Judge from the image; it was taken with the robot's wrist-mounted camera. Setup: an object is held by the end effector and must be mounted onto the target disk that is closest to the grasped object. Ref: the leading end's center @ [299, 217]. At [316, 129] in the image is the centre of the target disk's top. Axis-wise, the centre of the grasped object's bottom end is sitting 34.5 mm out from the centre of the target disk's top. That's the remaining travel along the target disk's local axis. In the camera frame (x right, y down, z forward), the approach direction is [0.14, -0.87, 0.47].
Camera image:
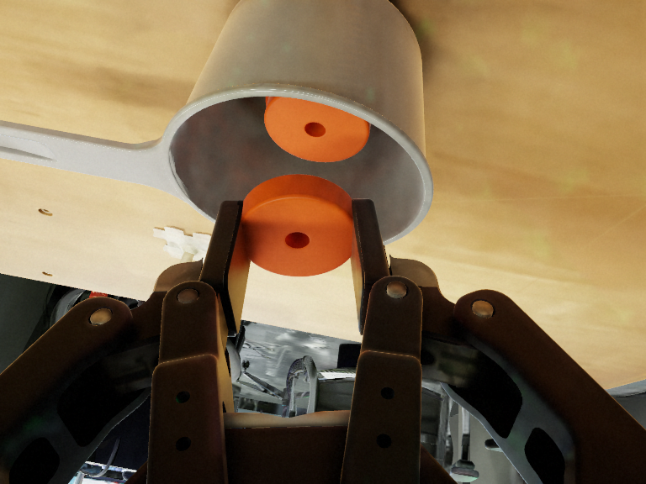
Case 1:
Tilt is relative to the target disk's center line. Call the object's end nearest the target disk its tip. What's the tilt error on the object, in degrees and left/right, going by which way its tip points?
6.9° left
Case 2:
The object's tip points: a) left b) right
a
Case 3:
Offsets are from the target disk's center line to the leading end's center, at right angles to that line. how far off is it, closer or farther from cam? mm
farther, 2.5 mm
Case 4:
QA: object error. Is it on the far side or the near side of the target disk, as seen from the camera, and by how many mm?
Far side, 2.5 mm
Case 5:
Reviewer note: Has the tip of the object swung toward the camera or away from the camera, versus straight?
The tip has swung 14.3° away from the camera.
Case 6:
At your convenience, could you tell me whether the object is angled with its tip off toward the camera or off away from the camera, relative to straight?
Away
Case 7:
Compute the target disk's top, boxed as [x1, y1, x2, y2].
[263, 89, 369, 163]
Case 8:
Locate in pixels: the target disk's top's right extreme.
[368, 140]
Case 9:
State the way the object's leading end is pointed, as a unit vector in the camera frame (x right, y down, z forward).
[-0.02, -0.75, 0.66]
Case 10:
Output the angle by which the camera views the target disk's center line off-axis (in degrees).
48.8
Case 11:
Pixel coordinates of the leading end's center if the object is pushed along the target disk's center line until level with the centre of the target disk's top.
[315, 134]
